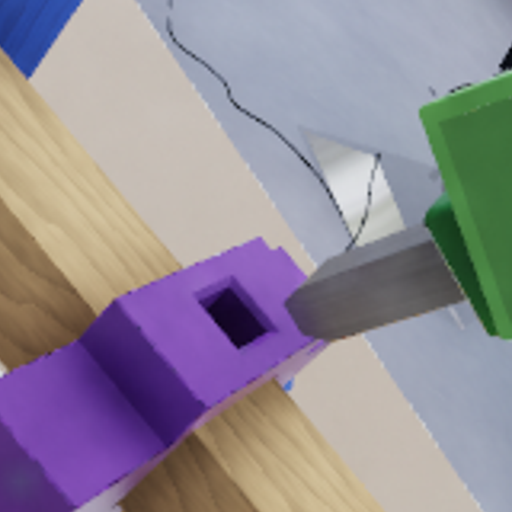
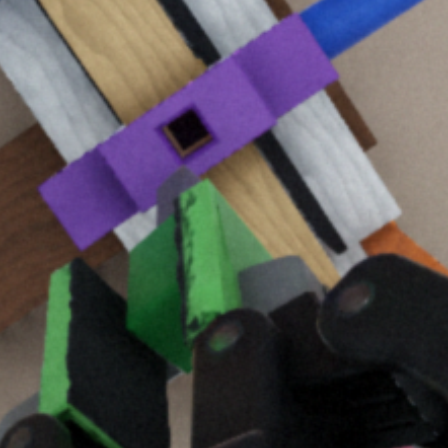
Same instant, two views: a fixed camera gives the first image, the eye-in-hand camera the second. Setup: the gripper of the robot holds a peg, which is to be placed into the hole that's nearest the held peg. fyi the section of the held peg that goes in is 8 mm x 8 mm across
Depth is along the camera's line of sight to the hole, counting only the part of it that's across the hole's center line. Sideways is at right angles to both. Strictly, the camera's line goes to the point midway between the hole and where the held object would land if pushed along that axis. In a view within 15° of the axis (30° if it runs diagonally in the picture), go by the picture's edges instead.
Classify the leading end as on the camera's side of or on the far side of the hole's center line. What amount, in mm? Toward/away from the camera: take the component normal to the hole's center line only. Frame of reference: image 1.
camera's side, 6.1 mm
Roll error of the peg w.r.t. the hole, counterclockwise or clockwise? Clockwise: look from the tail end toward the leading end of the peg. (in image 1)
counterclockwise
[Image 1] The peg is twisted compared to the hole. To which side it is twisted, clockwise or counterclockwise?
Counterclockwise
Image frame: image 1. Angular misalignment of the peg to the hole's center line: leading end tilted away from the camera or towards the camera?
away
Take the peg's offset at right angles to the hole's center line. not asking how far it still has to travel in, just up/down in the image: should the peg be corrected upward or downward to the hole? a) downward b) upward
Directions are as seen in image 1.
b
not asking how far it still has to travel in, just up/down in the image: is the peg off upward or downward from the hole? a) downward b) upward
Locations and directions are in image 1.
a
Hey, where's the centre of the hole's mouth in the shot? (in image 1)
(236, 313)
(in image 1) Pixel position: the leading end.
(301, 309)
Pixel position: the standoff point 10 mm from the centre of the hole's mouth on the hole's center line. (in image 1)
(280, 269)
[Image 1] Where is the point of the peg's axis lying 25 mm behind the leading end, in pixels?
(457, 256)
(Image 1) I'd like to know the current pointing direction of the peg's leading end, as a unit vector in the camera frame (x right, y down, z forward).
[-0.73, 0.19, 0.66]
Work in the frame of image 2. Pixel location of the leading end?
(183, 178)
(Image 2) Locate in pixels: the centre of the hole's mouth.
(186, 134)
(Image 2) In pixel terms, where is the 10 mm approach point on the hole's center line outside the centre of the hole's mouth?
(186, 138)
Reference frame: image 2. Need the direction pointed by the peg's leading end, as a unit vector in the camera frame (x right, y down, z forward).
[-0.02, -0.56, 0.83]
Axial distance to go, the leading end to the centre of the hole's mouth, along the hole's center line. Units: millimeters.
11.7 mm
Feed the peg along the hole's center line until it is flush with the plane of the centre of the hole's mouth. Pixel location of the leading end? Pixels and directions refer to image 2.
(183, 172)
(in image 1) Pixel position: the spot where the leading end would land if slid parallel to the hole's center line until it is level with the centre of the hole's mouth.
(247, 361)
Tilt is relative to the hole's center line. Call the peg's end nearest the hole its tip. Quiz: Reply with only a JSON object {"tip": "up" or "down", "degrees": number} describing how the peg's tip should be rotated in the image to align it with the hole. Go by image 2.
{"tip": "down", "degrees": 22.4}
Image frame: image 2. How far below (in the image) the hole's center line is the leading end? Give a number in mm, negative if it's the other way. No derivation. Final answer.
8.3
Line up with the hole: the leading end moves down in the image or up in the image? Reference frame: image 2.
up
